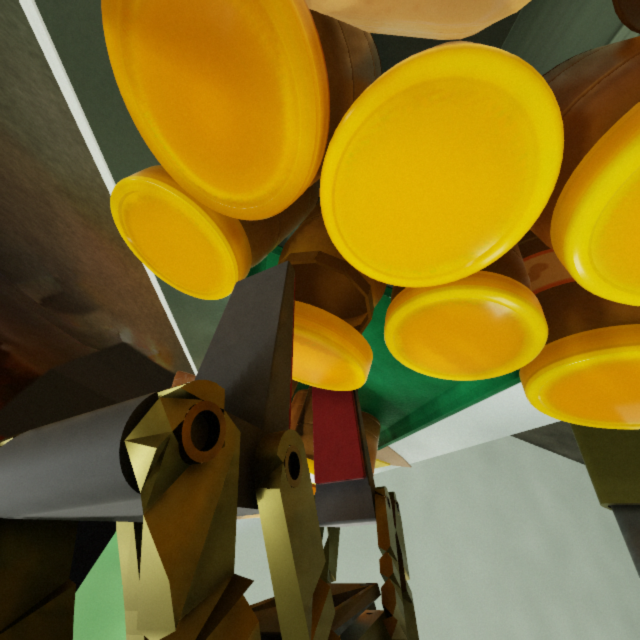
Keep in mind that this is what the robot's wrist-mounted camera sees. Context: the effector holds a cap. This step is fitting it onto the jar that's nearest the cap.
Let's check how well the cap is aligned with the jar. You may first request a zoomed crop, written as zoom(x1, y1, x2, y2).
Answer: zoom(200, 190, 420, 410)
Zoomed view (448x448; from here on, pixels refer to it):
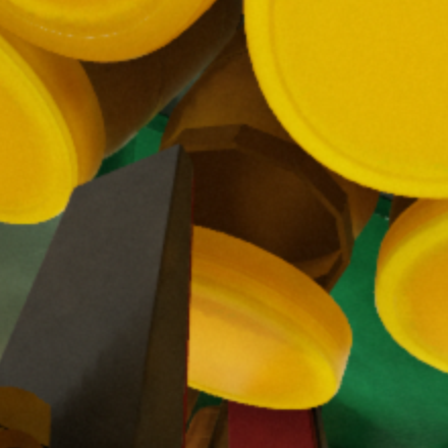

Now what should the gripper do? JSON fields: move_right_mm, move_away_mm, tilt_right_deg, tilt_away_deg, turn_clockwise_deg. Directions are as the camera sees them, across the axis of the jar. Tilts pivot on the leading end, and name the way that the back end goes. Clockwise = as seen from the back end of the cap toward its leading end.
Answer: {"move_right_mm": -2.8, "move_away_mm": -6.0, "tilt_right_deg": -1, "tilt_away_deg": -9, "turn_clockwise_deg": 0}
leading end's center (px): [218, 309]
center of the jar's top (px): [235, 239]
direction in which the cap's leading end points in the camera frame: [0.32, -0.79, 0.51]

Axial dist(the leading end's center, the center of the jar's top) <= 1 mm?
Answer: no
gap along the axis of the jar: 15.7 mm
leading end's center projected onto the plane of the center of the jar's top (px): [240, 259]
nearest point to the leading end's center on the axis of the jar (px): [213, 290]
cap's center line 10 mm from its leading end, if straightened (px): [202, 346]
